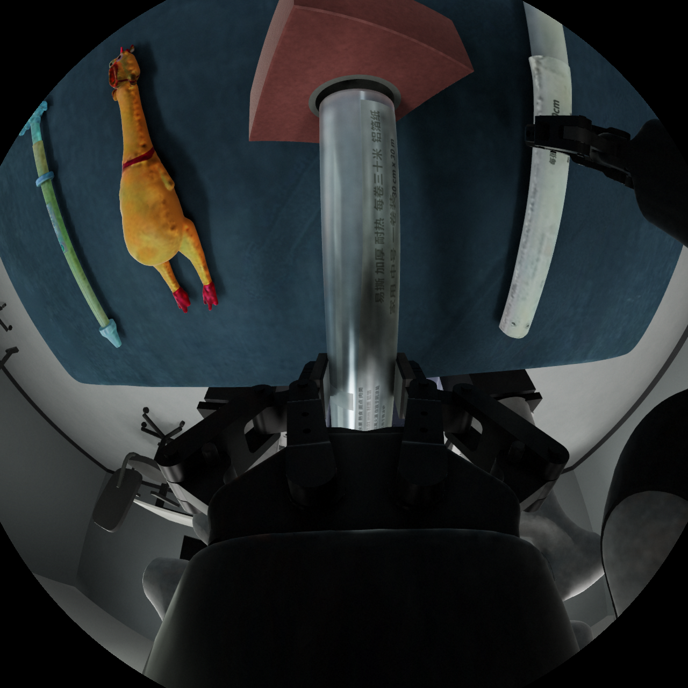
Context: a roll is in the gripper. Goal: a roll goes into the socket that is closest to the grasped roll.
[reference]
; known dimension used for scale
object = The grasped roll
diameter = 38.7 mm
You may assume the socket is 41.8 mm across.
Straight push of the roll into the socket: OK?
No. Tilt the roll's tail end 3.8 degrees right and 5.7 degrees towards the camera, pivoting on its leading end. Move the roll 2.6 mm away from the camera. Then push it straight in.

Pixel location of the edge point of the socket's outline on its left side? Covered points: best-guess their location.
(316, 107)

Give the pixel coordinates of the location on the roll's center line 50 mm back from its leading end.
(359, 188)

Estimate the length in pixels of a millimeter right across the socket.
1.9

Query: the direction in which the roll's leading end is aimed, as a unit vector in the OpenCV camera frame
[-0.02, -0.94, -0.35]

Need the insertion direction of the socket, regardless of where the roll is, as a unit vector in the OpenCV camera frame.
[-0.08, -0.96, -0.25]

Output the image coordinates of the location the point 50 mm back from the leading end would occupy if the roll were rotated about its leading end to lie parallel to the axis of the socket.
(366, 185)

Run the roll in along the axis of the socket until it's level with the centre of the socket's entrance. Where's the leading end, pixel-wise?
(355, 99)

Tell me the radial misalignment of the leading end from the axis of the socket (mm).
2.6 mm
